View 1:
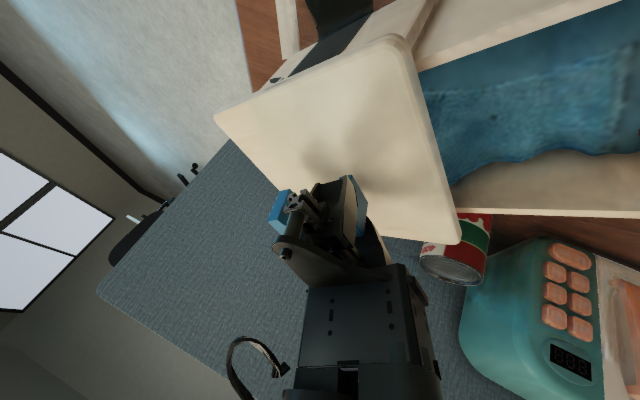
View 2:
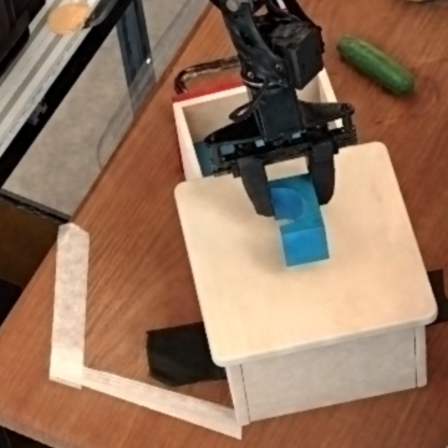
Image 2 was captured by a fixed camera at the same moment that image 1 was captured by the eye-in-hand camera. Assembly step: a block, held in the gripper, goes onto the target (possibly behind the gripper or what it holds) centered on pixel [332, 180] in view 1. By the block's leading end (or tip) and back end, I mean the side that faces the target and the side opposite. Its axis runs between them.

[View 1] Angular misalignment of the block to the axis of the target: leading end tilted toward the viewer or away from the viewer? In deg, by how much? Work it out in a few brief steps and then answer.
If it were straight, the block would be seen about 62° from end-on
It's seen about 51° from end-on
Its back end leans 62 - 51 = 11° toward the viewer, so its leading end points away from the viewer
Answer: Away, 11°
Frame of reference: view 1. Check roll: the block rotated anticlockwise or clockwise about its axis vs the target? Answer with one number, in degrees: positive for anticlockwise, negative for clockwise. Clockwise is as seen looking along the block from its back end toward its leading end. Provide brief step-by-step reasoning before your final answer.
Across its leading end, its midline runs from (290, 202) to (360, 188)
Matched to the target, that would run from (290, 203) to (360, 188)
So it's rolled about 1° clockwise
Answer: -1
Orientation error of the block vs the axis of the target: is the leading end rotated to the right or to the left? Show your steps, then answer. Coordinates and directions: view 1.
Leading end at (322, 196)
10 mm back along its center line: (319, 207)
If it were straight, that would be at (316, 207)
The difference has a component of 2.5 px to the right
At about 1.42 px/mm, that's 2.5 / 1.42 = 1.8 mm
Its back end leans asin(1.8 / 10) = 10° that way, so its leading end points to the left
Answer: Left
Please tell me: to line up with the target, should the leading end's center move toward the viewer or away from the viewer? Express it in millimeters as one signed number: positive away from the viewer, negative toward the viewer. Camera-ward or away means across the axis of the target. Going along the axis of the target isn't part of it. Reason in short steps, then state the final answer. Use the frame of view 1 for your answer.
View 1: leading end at (322, 196), target at (332, 180)
View 2: leading end at (300, 235), target at (302, 246)
Let g be the gap along the axis, d the offset away from view 1's camera, and s the offset to the right in view 1
s ≈ -0.9 mm
In view 1 it looks 13.2 mm out along the axis: 0.85 g + 0.53 d = 13.2
In view 2 it looks 7.7 mm out along the axis: 0.57 g - 0.53 d + 0.62 s = 7.7
Solving: g = 15.1 mm, d = 0.7 mm
Answer: -0.7
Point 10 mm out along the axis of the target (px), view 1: (326, 191)
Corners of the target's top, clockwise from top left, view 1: (209, 116), (396, 37), (462, 248), (311, 226)
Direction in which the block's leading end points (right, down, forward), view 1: [0.22, -0.76, 0.61]
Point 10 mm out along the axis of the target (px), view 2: (301, 238)
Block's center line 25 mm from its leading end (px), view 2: (296, 206)
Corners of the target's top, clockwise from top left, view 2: (172, 183), (385, 137), (439, 314), (213, 362)
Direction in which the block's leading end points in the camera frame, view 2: [0.19, 0.75, 0.63]
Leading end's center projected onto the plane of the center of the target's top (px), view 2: (302, 248)
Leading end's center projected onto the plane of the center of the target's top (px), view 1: (331, 180)
